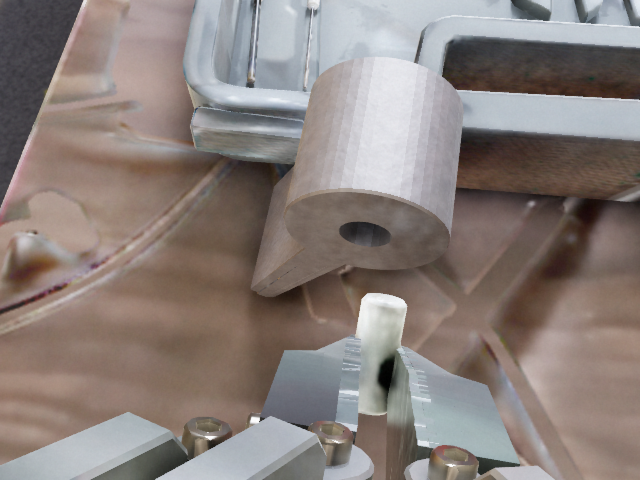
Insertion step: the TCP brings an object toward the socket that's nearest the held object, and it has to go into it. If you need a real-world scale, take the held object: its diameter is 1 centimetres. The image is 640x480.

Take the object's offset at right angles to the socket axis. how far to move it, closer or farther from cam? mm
farther, 6.4 mm

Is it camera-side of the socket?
Yes.

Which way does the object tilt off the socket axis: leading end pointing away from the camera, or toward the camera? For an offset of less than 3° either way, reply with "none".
Toward

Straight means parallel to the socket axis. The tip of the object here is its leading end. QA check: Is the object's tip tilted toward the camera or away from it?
The tip is tilted 33.9° toward the camera.

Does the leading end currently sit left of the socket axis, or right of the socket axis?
Right

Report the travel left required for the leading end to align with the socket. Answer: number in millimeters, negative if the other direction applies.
6.0

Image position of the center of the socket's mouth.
[365, 234]

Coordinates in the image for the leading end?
[385, 298]

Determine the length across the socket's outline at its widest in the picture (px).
53

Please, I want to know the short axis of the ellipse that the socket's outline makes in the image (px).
24

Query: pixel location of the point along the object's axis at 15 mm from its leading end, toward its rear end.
[372, 371]

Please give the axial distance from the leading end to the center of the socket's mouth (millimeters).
16.3

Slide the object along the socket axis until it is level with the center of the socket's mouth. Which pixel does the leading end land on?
[395, 225]

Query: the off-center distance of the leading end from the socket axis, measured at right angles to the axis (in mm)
8.8
